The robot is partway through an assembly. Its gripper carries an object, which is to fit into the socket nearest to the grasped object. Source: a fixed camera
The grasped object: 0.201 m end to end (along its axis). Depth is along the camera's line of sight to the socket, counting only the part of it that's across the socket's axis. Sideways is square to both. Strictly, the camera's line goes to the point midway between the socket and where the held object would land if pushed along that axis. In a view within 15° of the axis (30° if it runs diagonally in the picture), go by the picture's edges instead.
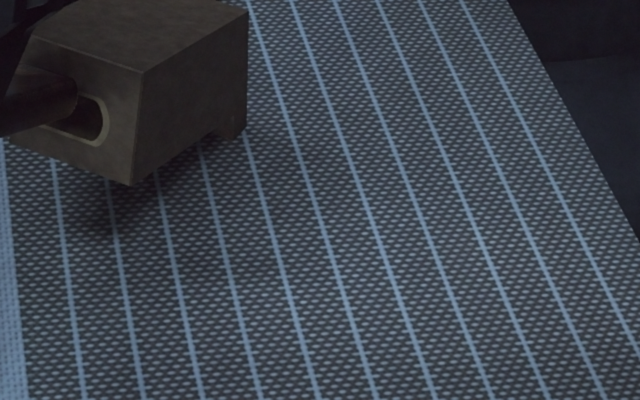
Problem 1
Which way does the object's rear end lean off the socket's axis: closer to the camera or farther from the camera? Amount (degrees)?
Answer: Closer, 11.3°

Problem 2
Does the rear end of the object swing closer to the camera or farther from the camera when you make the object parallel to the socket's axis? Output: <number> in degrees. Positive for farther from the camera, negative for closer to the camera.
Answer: 11.3

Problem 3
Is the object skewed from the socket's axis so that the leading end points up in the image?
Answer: No

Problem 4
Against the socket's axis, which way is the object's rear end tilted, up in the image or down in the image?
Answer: Up

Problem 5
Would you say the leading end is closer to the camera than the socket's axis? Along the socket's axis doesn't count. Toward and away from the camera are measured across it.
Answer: No

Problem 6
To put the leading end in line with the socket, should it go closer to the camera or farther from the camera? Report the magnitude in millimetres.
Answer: Closer, 1.2 mm
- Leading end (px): (47, 88)
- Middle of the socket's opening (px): (68, 112)
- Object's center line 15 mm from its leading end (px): (17, 97)
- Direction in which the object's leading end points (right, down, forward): [0.30, -0.20, 0.93]
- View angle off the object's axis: 27.8°
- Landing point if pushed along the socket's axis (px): (49, 87)
